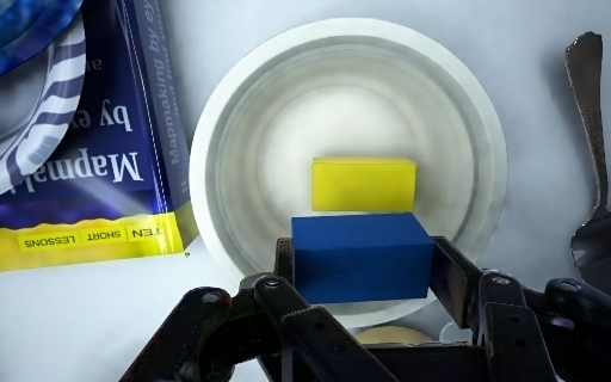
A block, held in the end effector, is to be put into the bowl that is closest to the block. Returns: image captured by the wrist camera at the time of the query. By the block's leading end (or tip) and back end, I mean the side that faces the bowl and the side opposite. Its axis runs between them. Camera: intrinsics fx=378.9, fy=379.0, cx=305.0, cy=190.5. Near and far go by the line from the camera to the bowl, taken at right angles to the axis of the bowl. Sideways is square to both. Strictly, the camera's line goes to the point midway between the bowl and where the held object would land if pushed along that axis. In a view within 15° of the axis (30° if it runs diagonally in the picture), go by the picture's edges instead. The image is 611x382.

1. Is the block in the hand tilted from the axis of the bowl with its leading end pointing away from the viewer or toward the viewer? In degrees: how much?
Toward, 11.4°
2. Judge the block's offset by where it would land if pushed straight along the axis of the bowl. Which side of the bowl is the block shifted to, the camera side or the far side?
The far side, 23.7 mm.
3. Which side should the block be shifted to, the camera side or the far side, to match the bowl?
The camera side, 23.7 mm.
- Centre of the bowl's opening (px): [349, 185]
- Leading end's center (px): [351, 240]
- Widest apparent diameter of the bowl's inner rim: 286 px
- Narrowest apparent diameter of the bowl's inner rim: 274 px
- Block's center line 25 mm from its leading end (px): [361, 270]
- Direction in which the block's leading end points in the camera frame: [-0.07, -0.39, 0.92]
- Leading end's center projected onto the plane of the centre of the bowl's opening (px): [349, 235]
